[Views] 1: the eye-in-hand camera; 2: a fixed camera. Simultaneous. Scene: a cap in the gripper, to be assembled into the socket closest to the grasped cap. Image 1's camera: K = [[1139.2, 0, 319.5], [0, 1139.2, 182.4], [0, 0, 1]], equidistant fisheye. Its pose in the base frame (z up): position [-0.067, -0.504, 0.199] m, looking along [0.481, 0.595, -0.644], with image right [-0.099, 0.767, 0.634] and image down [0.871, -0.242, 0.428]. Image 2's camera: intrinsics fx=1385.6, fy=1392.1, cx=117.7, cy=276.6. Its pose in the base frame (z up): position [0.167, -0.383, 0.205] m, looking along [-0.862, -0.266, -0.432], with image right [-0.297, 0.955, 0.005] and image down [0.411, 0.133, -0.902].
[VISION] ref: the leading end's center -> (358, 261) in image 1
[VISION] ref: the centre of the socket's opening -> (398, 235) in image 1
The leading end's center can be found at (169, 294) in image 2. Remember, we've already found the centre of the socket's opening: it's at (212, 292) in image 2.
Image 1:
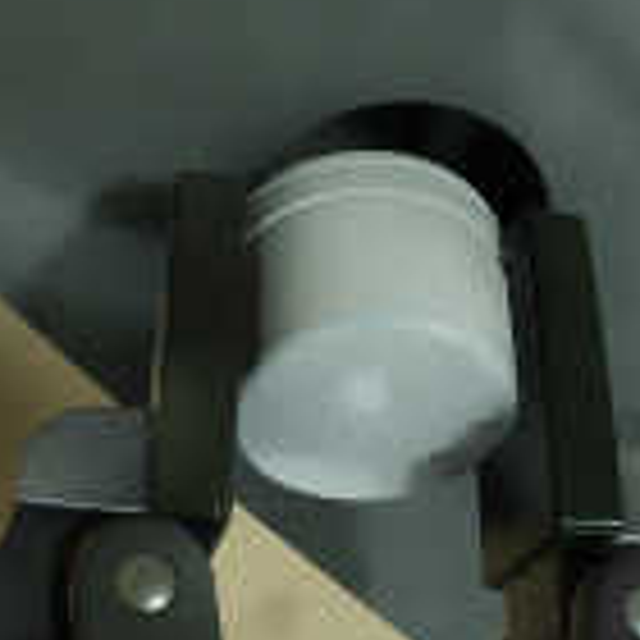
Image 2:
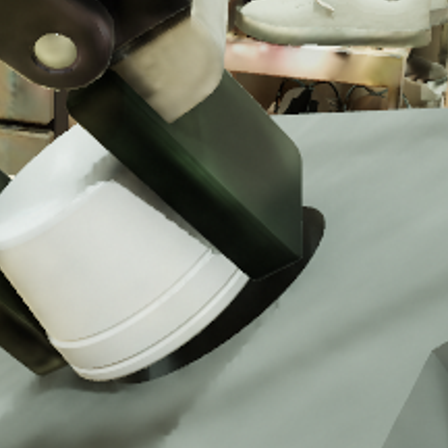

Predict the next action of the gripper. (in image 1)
Swing the cap's rear end 5° towards the camera, pivoting on its leading end. Shift the cap 4.9 mm right. Then push it straight in.
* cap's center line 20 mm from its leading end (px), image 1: (372, 397)
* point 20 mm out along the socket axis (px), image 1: (415, 354)
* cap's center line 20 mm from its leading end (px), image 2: (79, 185)
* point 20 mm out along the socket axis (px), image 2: (125, 178)
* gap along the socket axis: 3.4 mm
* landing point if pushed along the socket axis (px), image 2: (183, 313)
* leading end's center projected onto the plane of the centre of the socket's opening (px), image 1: (357, 243)
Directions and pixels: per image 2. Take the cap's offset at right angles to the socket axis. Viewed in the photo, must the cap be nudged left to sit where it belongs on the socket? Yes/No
No
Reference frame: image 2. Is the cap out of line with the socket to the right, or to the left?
left
